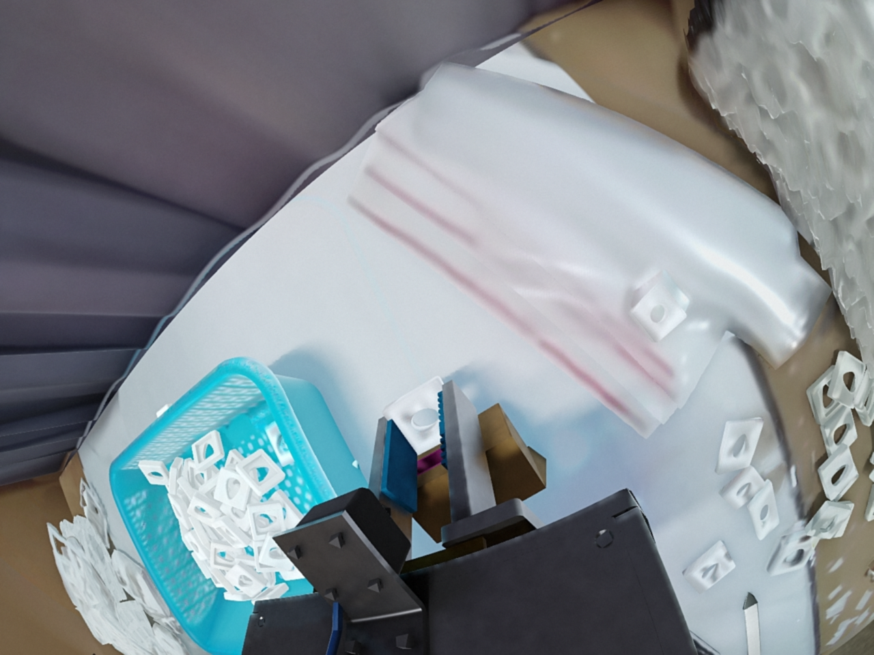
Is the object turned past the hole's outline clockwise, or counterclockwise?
clockwise

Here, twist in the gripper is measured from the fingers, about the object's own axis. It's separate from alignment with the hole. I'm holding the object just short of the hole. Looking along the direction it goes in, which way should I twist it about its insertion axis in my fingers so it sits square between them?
Clockwise

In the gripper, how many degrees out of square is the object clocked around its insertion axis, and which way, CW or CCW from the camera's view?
5° CCW

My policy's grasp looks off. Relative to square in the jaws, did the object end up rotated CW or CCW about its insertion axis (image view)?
CCW

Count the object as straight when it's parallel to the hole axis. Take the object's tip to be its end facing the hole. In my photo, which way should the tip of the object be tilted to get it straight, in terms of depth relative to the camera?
Away from the camera

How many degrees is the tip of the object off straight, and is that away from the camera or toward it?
4°, toward the camera

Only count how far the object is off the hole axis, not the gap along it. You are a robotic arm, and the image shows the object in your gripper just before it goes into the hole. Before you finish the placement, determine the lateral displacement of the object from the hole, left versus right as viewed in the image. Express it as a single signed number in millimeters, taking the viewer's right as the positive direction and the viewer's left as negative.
+4.3 mm

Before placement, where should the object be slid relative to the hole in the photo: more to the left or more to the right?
It should be slid more to the left.
